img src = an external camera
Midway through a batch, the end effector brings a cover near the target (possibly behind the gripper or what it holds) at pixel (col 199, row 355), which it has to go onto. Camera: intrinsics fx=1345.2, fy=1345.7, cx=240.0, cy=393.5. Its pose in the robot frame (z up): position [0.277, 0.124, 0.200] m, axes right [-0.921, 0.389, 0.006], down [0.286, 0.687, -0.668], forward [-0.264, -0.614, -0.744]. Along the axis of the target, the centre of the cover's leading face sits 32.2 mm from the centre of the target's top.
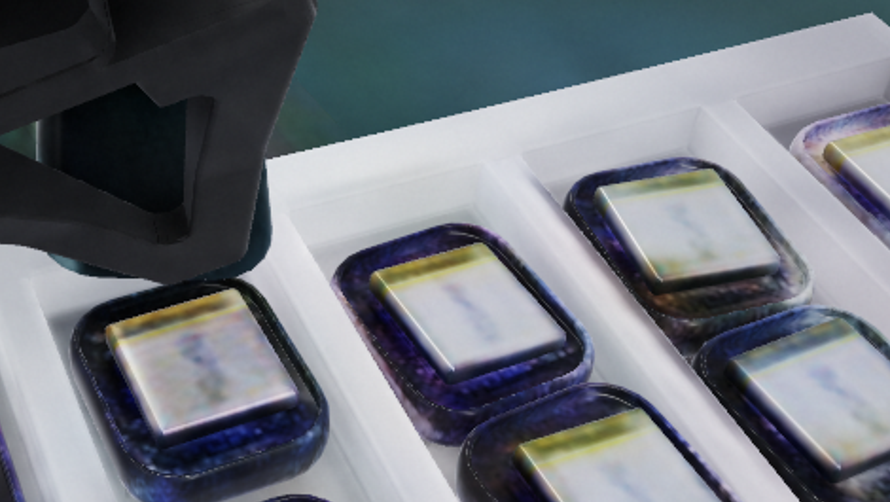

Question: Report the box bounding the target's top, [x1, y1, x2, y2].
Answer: [102, 283, 302, 434]
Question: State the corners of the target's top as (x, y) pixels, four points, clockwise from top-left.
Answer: (102, 322), (237, 283), (302, 389), (158, 434)
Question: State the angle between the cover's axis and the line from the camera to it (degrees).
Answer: 40
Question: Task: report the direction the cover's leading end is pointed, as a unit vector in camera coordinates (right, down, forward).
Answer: [-0.12, 0.50, 0.86]
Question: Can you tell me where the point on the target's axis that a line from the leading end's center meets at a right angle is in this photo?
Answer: (196, 217)
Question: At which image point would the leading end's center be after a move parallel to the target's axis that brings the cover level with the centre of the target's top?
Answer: (160, 304)
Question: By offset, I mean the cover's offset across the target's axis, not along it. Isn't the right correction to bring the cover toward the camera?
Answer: Yes
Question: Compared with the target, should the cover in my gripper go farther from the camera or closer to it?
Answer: It should go closer to the camera.
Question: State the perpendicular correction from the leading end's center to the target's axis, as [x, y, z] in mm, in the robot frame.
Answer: [-1.9, 15.0, 0.0]
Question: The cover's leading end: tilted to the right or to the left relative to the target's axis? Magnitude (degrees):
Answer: 6 degrees left
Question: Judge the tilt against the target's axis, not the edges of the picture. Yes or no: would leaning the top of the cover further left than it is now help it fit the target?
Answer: yes
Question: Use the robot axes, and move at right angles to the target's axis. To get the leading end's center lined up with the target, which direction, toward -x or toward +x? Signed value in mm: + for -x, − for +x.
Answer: 1.9
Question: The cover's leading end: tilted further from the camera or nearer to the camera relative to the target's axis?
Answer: Further
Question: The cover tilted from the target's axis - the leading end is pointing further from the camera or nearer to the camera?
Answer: Further
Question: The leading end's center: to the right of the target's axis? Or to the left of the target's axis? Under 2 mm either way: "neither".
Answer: Left
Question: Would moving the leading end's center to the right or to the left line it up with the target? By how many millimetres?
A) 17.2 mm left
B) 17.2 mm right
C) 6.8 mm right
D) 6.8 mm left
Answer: C
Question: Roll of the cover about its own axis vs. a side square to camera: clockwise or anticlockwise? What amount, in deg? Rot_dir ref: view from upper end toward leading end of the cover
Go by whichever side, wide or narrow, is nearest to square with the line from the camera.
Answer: 7 degrees anticlockwise
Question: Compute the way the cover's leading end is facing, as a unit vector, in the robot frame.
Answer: [0.03, -0.23, -0.97]
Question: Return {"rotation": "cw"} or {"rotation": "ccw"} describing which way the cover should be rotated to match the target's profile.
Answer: {"rotation": "ccw"}
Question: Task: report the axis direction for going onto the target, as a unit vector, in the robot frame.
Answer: [0.00, 0.00, -1.00]
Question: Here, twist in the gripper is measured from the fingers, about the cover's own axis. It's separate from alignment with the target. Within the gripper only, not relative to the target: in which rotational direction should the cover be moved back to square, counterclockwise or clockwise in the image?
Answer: Counterclockwise
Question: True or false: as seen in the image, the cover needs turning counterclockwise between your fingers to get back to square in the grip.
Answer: True
